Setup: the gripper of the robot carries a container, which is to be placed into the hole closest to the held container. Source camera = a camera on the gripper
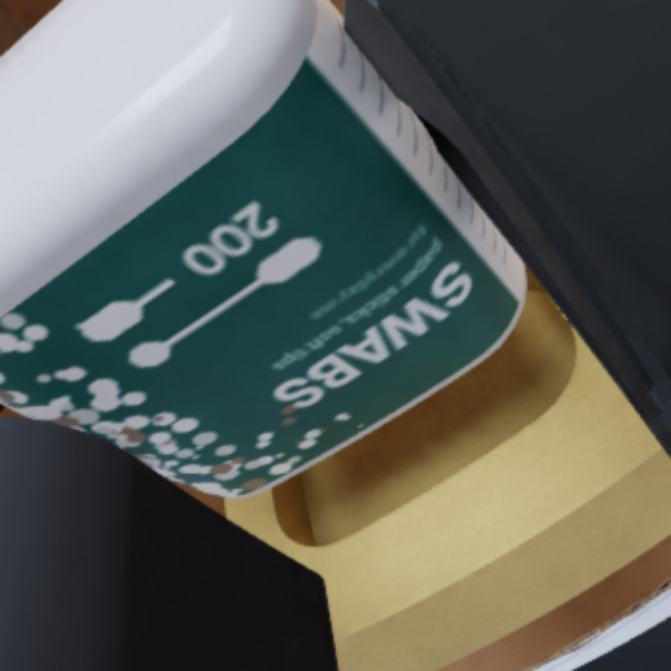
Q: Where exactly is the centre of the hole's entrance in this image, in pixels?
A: [405, 399]
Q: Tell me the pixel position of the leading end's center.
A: [328, 328]
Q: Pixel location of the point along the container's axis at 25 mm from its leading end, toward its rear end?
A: [232, 257]
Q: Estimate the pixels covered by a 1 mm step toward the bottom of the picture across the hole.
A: 5.5
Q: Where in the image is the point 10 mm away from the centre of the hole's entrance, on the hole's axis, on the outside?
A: [376, 373]
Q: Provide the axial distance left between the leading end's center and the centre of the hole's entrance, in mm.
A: 27
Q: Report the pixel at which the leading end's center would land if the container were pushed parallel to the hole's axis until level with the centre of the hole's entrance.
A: [417, 406]
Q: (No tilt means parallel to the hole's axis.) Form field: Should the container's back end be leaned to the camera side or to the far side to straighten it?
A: The back end should be leaned 11.7° to the far side.
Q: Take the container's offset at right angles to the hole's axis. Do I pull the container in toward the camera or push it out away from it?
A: Push it out away from the camera, 3 mm.
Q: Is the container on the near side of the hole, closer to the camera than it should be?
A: Yes
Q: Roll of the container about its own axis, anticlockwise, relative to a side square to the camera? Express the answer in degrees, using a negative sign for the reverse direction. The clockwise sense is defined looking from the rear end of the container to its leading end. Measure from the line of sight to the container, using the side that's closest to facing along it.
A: -25.4
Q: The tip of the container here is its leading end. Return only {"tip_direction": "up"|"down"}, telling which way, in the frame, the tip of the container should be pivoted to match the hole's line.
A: {"tip_direction": "down"}
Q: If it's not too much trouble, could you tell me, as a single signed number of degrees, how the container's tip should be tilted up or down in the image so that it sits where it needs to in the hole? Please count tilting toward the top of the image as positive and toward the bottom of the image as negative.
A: -3.8°
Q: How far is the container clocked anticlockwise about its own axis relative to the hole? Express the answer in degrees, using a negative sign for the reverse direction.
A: -1.7
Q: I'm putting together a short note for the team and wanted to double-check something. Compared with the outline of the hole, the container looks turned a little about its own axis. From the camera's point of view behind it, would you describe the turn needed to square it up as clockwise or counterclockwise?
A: Counterclockwise
